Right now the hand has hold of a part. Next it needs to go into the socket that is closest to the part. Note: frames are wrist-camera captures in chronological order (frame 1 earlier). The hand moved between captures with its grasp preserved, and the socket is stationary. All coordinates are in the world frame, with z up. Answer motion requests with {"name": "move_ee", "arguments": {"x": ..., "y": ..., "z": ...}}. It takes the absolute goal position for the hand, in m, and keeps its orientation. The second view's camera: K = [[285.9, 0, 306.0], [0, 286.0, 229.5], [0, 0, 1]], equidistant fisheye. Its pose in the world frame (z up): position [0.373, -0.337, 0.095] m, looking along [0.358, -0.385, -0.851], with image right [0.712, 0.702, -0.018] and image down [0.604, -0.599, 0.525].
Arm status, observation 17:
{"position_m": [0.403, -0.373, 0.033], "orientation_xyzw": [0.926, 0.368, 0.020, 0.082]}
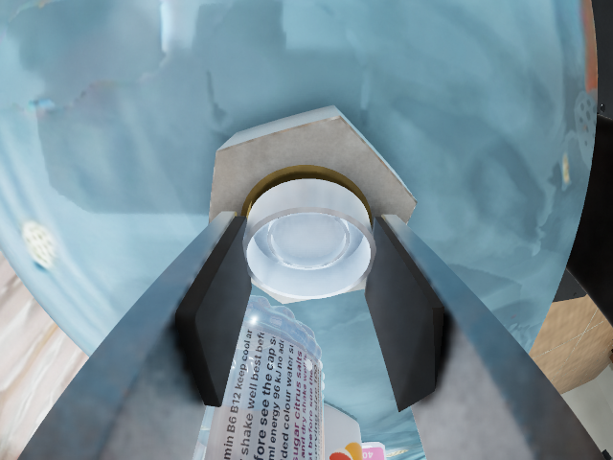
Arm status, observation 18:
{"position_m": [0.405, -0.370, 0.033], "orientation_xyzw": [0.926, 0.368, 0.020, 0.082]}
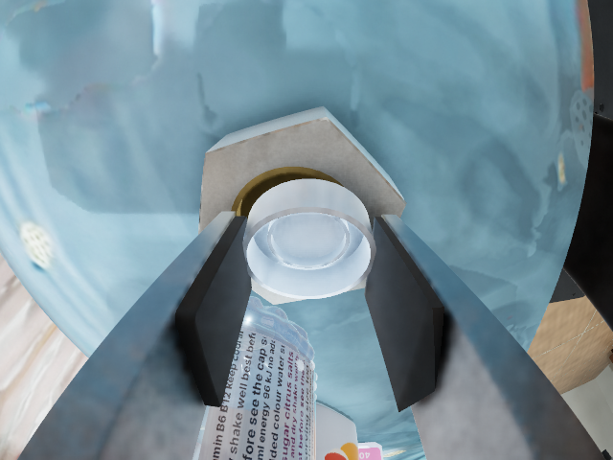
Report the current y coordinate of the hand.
-0.370
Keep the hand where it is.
{"name": "move_ee", "arguments": {"x": 0.405, "y": -0.370, "z": 0.033}}
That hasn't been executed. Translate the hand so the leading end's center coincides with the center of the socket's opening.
{"name": "move_ee", "arguments": {"x": 0.404, "y": -0.375, "z": 0.028}}
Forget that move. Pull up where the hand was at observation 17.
[0.403, -0.373, 0.033]
